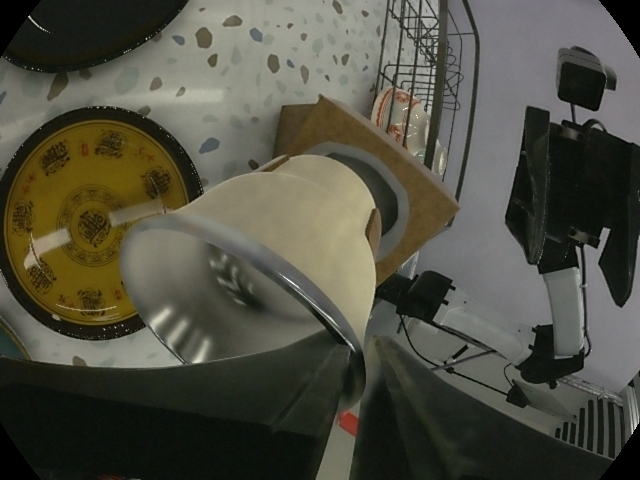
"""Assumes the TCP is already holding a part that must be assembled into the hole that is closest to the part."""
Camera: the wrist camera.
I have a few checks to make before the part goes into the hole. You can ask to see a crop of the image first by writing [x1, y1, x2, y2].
[80, 60, 460, 440]
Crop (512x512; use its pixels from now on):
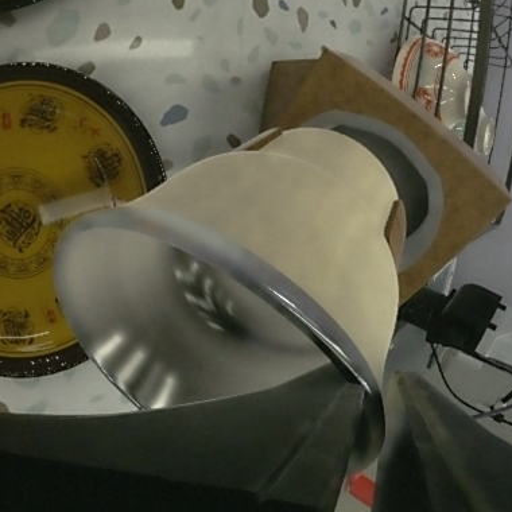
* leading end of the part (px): (315, 210)
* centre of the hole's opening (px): (351, 200)
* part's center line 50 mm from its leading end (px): (256, 291)
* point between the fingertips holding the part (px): (377, 355)
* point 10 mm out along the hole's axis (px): (344, 206)
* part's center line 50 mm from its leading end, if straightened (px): (240, 272)
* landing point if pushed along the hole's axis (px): (341, 189)
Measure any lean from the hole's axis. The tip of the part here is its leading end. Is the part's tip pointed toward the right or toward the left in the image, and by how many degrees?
Toward the left, 5°
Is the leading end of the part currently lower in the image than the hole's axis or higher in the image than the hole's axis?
higher
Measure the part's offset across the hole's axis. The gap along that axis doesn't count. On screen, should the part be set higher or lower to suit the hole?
lower
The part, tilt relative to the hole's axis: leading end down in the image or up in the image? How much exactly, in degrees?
up, 6°
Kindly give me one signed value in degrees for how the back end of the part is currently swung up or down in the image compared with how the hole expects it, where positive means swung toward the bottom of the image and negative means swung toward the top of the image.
+6°
